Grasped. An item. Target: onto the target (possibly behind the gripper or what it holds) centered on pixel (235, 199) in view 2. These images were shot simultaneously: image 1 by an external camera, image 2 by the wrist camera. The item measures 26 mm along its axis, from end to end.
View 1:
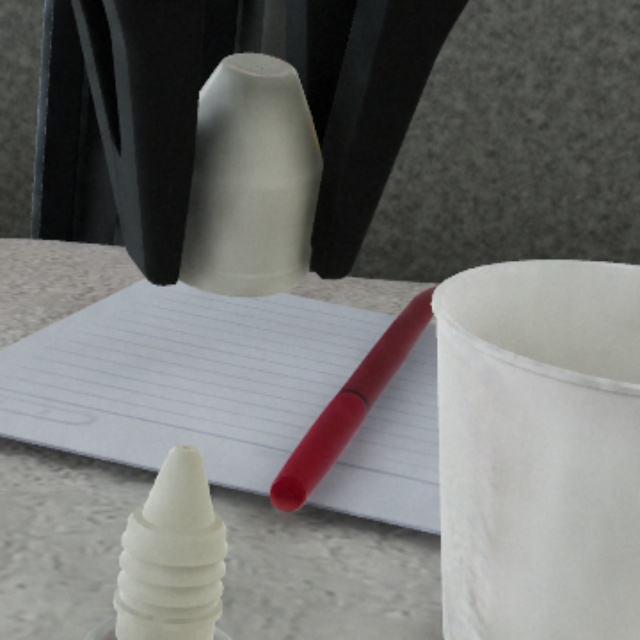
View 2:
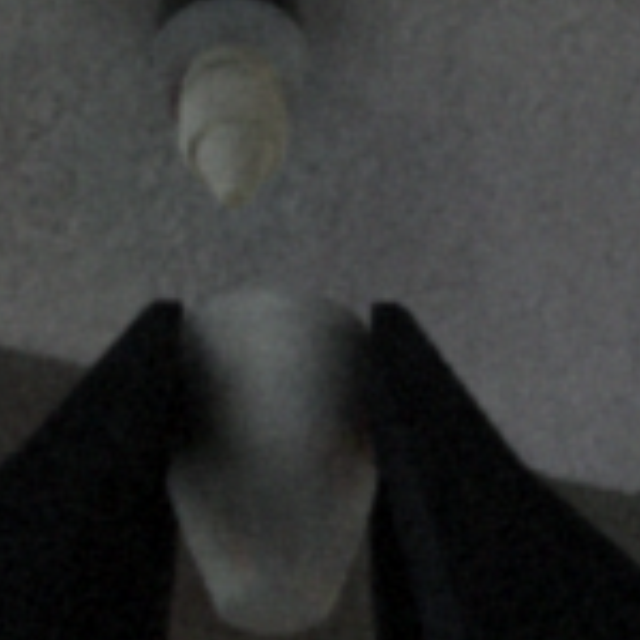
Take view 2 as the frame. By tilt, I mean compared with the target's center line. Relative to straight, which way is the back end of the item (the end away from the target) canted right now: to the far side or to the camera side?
Far side
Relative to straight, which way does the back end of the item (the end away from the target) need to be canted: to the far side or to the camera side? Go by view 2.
Camera side
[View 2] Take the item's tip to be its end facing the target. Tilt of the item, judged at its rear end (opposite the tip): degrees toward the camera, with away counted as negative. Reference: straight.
-13°
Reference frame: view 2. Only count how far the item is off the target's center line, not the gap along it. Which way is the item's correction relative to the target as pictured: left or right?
Left
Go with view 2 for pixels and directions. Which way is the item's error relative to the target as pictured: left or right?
Right
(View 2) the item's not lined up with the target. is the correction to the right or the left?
to the left
